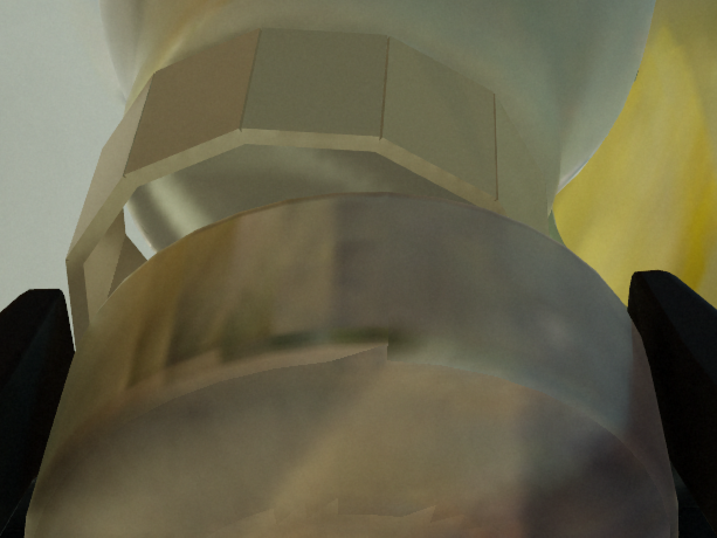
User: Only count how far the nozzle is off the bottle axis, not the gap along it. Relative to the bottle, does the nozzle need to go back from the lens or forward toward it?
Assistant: Forward toward the lens, 1.7 mm.
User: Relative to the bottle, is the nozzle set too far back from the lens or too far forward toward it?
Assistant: Too far back from the lens, 1.7 mm.
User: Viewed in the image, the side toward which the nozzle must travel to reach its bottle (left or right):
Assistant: Left
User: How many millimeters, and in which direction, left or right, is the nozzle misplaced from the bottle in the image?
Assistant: 4.5 mm, right
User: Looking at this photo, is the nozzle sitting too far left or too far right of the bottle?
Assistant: It's sitting too far right.
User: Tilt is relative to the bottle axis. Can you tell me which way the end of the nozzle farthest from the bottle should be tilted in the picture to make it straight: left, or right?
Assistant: Left
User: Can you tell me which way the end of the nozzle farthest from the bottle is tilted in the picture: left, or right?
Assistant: Right
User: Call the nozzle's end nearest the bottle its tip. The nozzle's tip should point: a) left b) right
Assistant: b
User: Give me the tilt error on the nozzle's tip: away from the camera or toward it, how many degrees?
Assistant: Away from the camera, 4°
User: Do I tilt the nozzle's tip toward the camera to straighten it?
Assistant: Yes.
